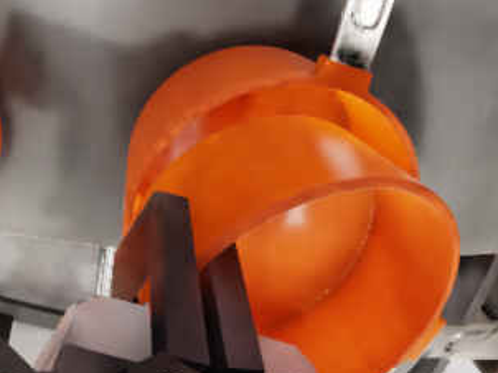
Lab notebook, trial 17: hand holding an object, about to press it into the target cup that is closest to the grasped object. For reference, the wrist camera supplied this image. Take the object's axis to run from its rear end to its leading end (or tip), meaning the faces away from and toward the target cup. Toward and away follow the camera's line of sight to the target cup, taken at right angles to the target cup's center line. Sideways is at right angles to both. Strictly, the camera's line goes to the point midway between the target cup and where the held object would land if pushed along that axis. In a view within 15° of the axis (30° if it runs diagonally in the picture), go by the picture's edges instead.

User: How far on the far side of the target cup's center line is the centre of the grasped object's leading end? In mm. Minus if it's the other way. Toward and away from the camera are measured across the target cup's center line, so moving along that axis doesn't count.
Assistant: -7
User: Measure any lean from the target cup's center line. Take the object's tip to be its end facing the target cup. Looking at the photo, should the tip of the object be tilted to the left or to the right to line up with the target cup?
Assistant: To the right.
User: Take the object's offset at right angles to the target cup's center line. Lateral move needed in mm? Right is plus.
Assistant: 7 mm
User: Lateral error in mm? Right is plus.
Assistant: -7 mm
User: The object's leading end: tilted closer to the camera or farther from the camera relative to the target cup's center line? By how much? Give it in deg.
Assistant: Closer, 5.5 degrees
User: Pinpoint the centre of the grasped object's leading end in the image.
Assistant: (261, 238)
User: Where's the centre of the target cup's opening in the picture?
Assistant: (283, 228)
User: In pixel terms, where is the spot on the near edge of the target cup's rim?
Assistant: (223, 102)
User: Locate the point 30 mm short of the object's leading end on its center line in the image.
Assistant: (310, 318)
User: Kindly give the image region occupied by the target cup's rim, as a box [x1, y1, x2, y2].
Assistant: [130, 85, 413, 335]
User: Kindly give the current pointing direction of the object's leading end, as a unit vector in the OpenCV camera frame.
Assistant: [-0.27, -0.32, 0.91]
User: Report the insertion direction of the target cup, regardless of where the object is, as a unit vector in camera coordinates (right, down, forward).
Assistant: [-0.16, -0.28, 0.95]
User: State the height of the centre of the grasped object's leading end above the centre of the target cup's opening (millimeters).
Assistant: 9 mm
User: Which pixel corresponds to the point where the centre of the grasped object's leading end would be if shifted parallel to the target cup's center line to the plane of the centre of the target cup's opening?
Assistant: (252, 219)
